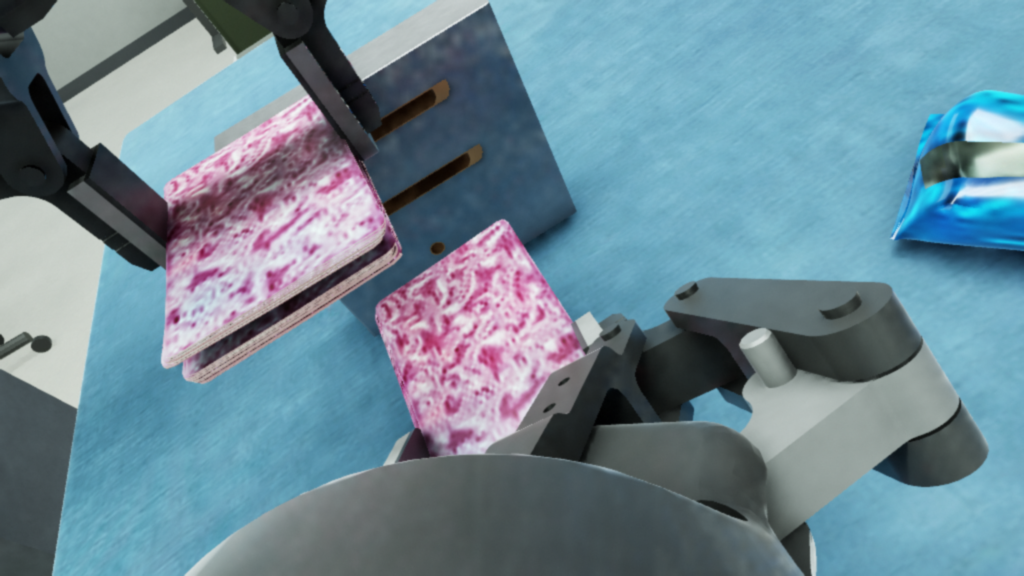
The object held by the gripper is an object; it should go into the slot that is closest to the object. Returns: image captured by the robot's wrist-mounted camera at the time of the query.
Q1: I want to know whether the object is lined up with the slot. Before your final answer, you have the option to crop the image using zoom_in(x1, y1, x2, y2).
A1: zoom_in(250, 60, 660, 470)
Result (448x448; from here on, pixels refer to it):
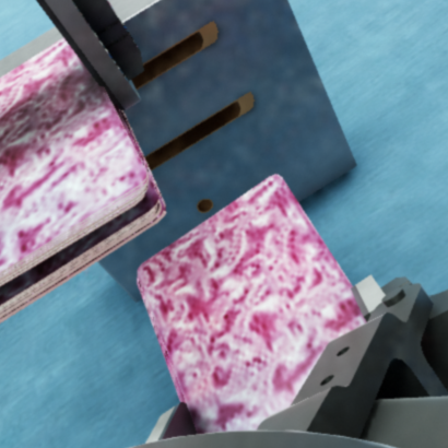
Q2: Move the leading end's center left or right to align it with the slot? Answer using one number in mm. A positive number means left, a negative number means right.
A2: 0.3
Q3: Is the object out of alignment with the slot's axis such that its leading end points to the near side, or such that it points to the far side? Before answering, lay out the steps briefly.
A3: If it were straight, the object would be seen about 38° from end-on
It's seen about 48° from end-on
Its back end leans 48 - 38 = 10° to the far side, so its leading end points to the near side
Final answer: near side
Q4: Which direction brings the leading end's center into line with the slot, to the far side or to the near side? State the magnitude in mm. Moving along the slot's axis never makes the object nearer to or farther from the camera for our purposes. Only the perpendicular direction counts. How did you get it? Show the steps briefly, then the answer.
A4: Leading end at (205, 223), slot at (167, 151)
Gap along the axis ≈ 34.2 mm
Pushed straight in, it lands at (179, 172)
Its miss has a component of 23.6 px to the far side
Scale that way ≈ 2.39 px/mm
Offset = 23.6 / 2.39 = 9.9 mm
Final answer: 9.9 mm to the near side
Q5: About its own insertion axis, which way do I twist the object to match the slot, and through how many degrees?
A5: Clockwise, through 5 degrees.
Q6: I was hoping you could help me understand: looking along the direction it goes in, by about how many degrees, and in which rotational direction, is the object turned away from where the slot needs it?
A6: 5° counterclockwise
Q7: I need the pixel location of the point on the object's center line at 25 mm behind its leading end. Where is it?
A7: (232, 278)
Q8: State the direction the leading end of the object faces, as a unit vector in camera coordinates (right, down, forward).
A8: [-0.40, -0.69, 0.60]
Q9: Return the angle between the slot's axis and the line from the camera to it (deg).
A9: 31
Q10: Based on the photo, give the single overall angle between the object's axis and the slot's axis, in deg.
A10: 10
